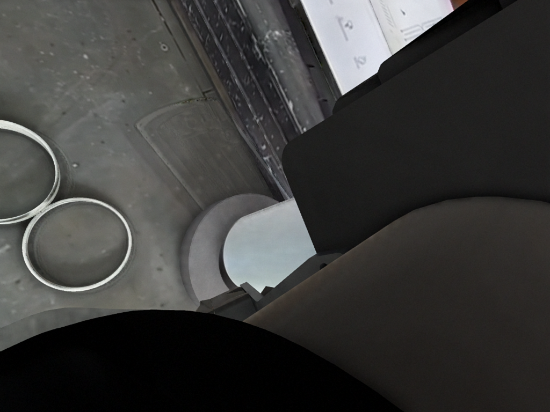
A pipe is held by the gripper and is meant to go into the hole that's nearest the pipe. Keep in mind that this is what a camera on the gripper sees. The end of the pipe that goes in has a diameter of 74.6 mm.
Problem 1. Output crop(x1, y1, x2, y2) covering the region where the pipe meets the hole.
crop(200, 170, 360, 330)
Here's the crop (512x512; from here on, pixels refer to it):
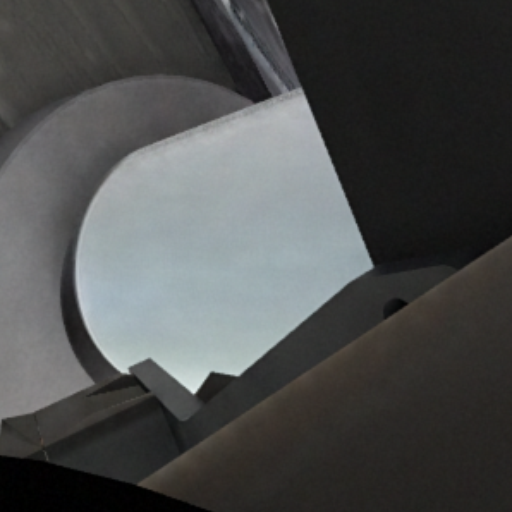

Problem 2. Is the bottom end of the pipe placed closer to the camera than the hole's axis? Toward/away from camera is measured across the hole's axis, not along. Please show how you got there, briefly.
Leading end at [185, 264], hole at [176, 285]
Gap along the axis ≈ 7.9 mm
Pushed straight in, it lands at [172, 264]
Its miss has a component of 4.3 px closer to the camera
Scale that way ≈ 2.91 px/mm
Offset = 4.3 / 2.91 = 1.5 mm
Answer: yes

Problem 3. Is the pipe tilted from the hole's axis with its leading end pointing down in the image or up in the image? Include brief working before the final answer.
Leading end at [185, 264]
50 mm back along its center line: [277, 249]
If it were straight, that would be at [277, 266]
The difference has a component of 16.7 px up in the image
At about 3.91 px/mm, that's 16.7 / 3.91 = 4.3 mm
Its rear end leans asin(4.3 / 50) = 5° that way, so its leading end points down in the image
Answer: down

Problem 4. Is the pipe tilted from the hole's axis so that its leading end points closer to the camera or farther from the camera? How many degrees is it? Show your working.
If it were straight, the pipe would be seen about 28° from end-on
It's seen about 29° from end-on
Its rear end leans 29 - 28 = 1° farther from the camera, so its leading end points closer to the camera
Answer: closer, 1°

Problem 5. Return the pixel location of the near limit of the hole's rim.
[59, 281]

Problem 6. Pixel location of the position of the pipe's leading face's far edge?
[288, 269]

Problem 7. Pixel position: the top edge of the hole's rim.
[182, 162]

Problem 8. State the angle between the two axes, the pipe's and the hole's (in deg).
5°
